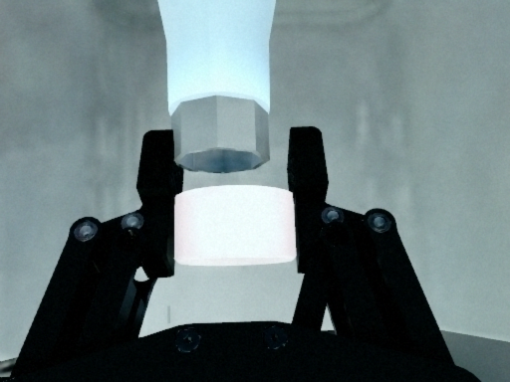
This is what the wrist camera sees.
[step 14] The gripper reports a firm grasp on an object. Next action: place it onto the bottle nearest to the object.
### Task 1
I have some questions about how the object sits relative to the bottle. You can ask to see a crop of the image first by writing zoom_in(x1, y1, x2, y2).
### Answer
zoom_in(120, 50, 370, 300)
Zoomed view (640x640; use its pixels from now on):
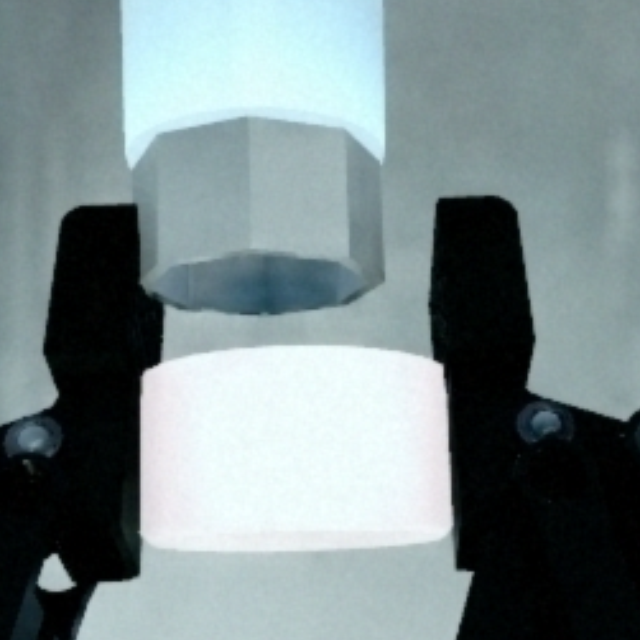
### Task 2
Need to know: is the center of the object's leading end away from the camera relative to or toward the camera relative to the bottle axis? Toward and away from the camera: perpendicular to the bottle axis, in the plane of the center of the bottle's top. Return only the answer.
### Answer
Away
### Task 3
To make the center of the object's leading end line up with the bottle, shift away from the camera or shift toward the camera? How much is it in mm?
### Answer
Toward, 1.9 mm
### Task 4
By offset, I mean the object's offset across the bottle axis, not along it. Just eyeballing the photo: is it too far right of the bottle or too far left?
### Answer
It's too far right.
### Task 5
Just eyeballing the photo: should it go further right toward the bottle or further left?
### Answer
It should go further left.
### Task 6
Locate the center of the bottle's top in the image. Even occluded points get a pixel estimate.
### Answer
(259, 285)
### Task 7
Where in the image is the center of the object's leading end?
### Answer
(294, 379)
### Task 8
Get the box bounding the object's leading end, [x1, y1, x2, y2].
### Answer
[140, 345, 447, 405]
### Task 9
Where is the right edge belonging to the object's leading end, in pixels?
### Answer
(445, 376)
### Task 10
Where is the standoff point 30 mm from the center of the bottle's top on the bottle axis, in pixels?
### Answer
(266, 594)
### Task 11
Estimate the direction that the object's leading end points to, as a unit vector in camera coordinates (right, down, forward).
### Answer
[-0.03, -0.98, 0.21]
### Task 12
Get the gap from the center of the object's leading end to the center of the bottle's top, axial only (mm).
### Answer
9.1 mm
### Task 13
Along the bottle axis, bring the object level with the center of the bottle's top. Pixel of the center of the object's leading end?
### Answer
(292, 290)
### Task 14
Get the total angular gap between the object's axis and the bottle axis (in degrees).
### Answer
0°
